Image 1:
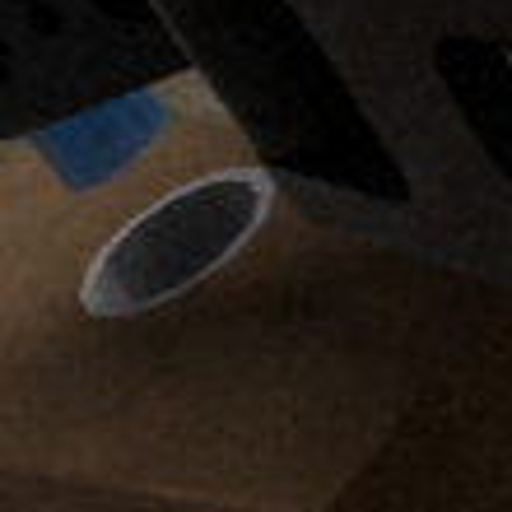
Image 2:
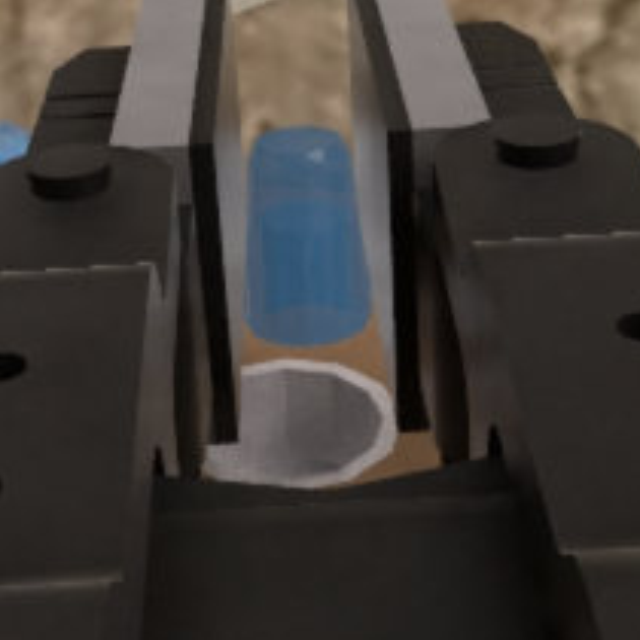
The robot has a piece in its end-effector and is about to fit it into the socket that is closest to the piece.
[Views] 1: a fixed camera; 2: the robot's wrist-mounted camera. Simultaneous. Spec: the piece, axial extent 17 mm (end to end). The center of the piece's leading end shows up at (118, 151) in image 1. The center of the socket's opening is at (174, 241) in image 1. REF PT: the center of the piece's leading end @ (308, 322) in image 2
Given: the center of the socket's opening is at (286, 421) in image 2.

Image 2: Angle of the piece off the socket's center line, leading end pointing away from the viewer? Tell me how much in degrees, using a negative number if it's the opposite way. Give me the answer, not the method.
-8
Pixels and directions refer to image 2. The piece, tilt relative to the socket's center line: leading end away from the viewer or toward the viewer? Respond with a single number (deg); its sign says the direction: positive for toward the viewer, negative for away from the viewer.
8
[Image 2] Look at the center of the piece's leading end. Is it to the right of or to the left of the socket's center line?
Right
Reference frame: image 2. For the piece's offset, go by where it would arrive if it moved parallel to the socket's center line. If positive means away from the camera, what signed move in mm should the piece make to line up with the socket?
-1.9 mm
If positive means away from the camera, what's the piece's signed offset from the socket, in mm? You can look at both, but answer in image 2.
+1.9 mm
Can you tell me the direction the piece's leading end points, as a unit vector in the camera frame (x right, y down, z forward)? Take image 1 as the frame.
[0.66, 0.65, 0.38]
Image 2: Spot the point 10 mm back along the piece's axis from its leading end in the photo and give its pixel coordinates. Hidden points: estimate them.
(302, 216)
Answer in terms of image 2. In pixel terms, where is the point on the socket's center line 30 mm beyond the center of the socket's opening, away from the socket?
(271, 119)
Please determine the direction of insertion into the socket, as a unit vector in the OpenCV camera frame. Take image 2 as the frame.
[0.05, 0.87, 0.49]
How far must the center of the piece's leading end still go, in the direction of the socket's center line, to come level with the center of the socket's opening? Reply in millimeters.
9.3 mm
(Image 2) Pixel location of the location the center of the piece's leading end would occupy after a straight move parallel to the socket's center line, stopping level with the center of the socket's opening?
(311, 408)
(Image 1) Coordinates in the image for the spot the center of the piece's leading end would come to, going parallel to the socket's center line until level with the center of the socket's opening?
(169, 229)
